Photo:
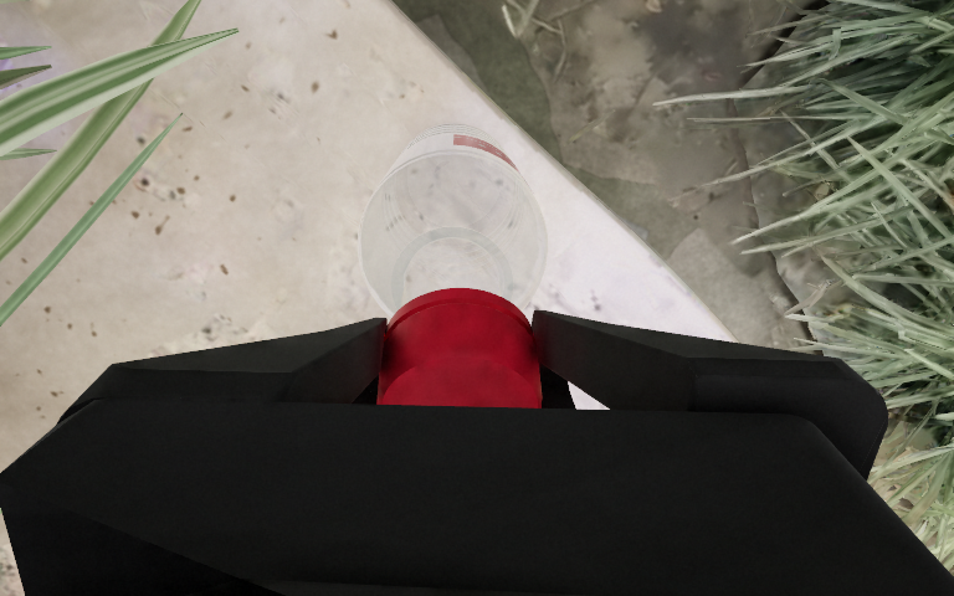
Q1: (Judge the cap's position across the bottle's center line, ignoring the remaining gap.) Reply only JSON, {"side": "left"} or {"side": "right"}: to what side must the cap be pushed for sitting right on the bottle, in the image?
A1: {"side": "left"}

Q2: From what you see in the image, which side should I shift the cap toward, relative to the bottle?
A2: The left

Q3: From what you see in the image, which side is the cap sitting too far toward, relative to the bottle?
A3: The right

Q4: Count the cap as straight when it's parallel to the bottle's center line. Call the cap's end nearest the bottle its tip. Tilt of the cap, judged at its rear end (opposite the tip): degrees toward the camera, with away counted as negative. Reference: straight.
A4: -21°

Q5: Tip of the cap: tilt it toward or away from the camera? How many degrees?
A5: Away, 21°

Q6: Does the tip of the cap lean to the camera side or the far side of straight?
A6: It leans to the camera side, by 21°.
